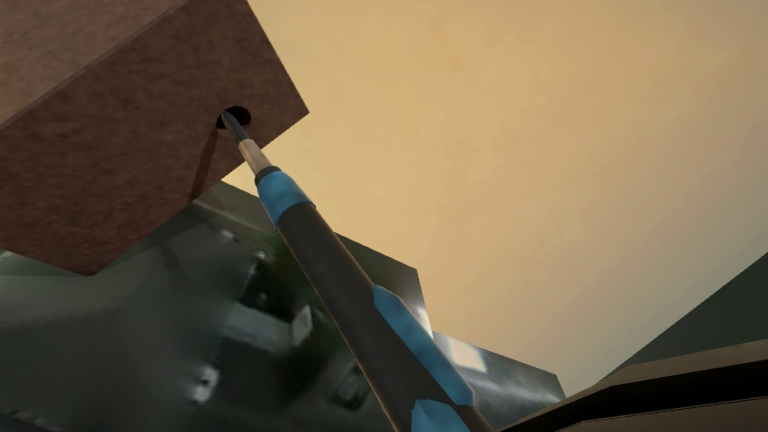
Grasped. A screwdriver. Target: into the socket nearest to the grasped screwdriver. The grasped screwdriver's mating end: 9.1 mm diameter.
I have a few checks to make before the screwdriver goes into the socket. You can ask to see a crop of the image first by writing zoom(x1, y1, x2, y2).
zoom(160, 20, 320, 180)
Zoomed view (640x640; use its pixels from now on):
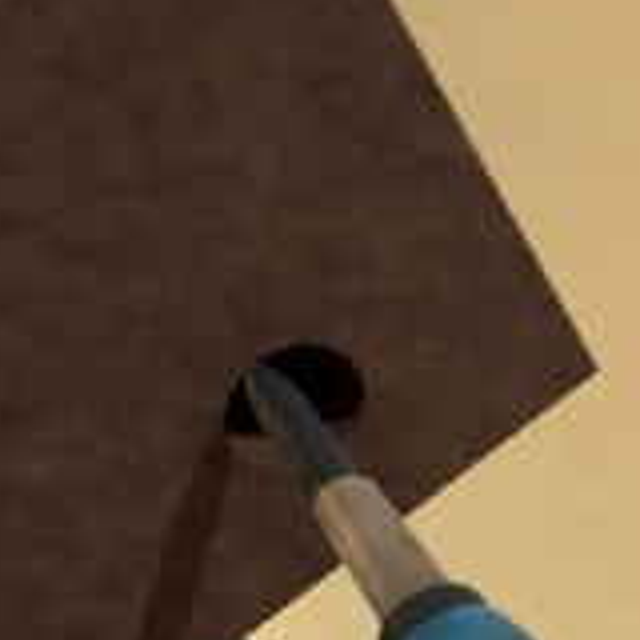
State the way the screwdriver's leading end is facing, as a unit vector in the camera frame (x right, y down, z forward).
[-0.57, -0.69, 0.45]
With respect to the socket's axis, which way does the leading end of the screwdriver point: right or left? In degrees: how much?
Right, 3°
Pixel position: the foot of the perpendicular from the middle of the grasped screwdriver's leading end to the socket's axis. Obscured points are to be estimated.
(305, 419)
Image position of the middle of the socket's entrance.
(296, 407)
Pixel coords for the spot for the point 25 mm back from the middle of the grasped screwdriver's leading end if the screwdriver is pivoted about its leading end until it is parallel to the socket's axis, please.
(416, 576)
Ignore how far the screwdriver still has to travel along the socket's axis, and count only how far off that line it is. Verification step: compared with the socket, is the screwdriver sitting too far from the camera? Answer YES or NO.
NO
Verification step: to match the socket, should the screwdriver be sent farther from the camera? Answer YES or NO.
YES
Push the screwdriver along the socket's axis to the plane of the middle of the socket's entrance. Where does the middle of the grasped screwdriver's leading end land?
(246, 359)
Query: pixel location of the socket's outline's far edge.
(330, 451)
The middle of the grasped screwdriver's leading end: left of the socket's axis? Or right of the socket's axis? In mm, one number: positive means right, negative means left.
-1
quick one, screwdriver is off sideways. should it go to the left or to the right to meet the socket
to the right
